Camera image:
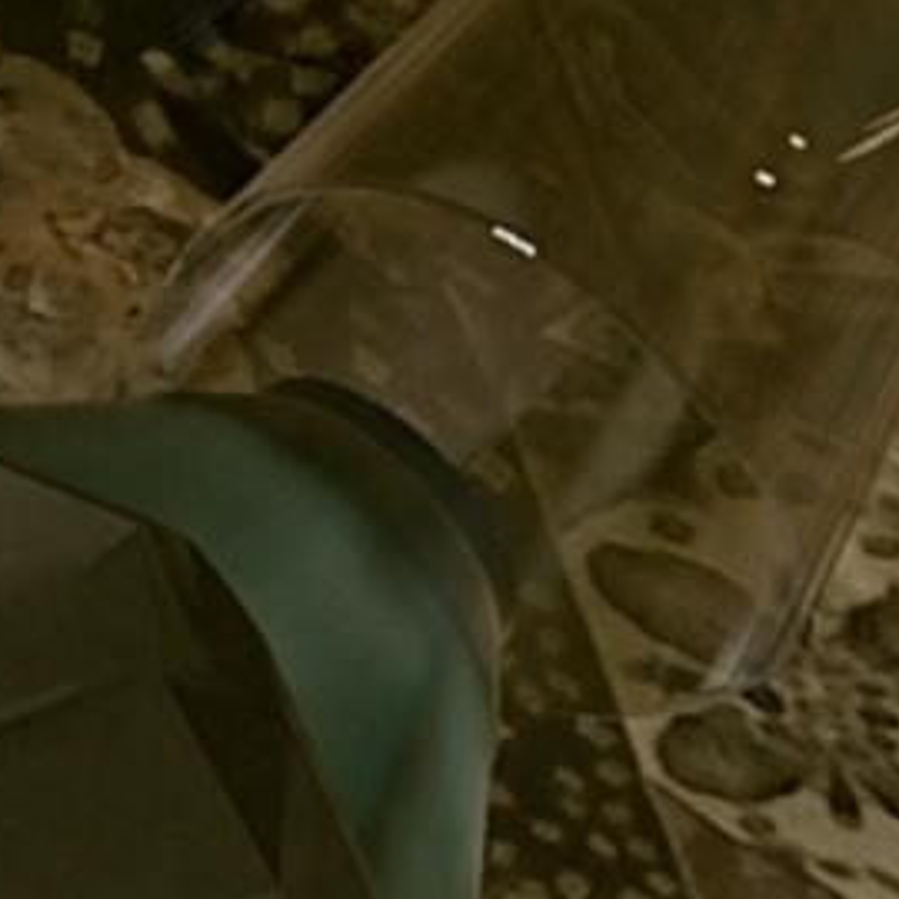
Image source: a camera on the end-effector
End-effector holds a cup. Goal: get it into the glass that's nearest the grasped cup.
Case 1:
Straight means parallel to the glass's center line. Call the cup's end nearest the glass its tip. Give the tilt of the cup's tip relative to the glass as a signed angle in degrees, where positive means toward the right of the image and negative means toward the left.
+8°
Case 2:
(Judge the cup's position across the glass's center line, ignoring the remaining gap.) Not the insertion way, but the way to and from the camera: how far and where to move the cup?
1.5 mm closer to the camera
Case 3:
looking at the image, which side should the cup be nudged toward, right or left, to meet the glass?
right
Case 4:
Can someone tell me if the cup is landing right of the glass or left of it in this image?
It's landing left of it.
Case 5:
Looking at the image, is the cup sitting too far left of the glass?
Yes
